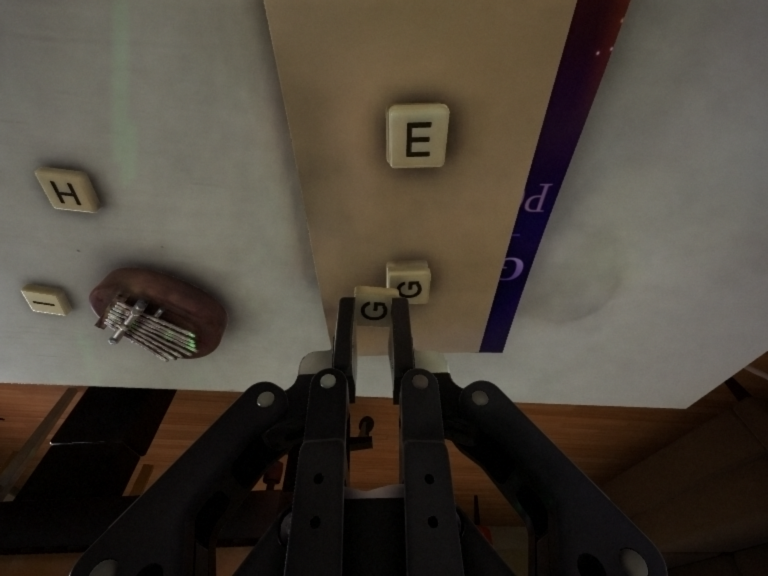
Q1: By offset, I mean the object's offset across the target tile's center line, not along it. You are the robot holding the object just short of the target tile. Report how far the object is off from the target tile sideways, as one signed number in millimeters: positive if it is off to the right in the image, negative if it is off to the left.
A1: -16 mm
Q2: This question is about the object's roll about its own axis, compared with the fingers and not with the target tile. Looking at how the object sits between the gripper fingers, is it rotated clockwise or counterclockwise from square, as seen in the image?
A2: Clockwise
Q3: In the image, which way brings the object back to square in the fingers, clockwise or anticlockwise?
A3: anticlockwise
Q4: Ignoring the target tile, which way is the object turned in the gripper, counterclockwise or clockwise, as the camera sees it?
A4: It's turned clockwise in the gripper.
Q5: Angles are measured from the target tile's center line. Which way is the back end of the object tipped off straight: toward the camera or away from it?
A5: The back end is tipped toward the camera.
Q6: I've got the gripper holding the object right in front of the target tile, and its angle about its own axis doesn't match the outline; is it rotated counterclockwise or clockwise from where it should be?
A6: It's rotated 7° clockwise from where it should be.
